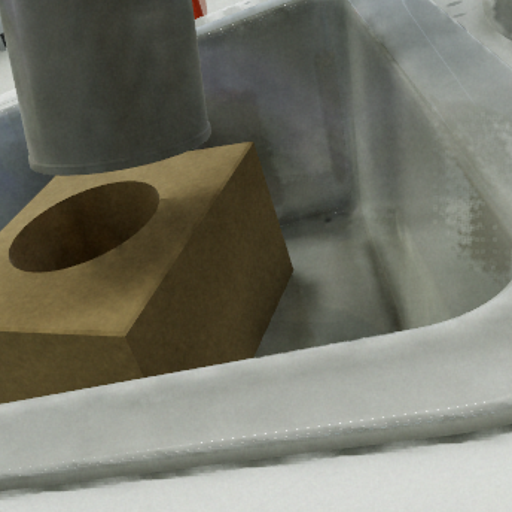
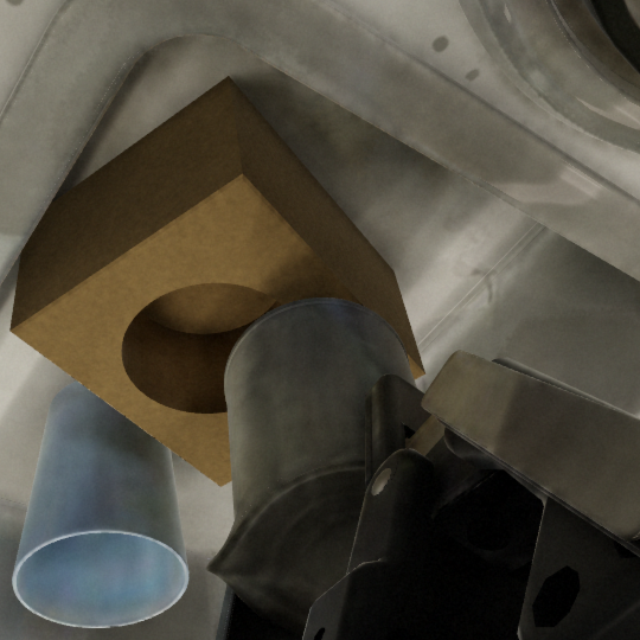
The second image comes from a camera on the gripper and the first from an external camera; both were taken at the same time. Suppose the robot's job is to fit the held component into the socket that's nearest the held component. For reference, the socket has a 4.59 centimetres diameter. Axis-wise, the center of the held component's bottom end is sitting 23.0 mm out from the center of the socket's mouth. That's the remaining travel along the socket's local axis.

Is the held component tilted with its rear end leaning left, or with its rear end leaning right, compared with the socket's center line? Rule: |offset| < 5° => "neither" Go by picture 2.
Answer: neither
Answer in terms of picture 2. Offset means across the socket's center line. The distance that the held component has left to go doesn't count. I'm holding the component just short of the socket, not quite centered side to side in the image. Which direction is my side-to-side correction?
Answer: Leftward.
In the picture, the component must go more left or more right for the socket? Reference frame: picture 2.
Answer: More left
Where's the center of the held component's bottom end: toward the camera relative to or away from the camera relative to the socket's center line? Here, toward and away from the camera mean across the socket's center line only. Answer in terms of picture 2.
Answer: toward
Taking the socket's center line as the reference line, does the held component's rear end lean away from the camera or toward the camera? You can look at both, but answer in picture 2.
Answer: toward
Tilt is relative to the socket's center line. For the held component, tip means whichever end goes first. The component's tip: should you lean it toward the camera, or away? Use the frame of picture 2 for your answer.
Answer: toward
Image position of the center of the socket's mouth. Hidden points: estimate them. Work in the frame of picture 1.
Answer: (82, 223)
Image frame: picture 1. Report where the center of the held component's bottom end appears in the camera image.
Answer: (118, 147)
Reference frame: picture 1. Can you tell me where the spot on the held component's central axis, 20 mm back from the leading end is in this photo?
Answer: (104, 62)
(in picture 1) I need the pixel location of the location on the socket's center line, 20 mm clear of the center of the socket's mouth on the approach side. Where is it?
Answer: (53, 161)
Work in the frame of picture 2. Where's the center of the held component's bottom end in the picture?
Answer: (317, 379)
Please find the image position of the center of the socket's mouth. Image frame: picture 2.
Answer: (212, 352)
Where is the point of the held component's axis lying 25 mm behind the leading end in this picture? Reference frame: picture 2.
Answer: (329, 442)
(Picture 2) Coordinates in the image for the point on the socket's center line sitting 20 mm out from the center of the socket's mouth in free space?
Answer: (217, 409)
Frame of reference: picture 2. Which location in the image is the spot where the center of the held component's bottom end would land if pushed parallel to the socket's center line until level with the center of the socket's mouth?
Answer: (304, 314)
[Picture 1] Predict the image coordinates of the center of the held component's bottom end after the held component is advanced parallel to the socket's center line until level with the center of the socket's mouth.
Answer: (151, 227)
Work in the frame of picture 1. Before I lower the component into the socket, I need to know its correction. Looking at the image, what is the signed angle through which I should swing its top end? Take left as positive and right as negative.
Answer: 13°
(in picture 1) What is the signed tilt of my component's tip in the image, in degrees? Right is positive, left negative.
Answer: -13°
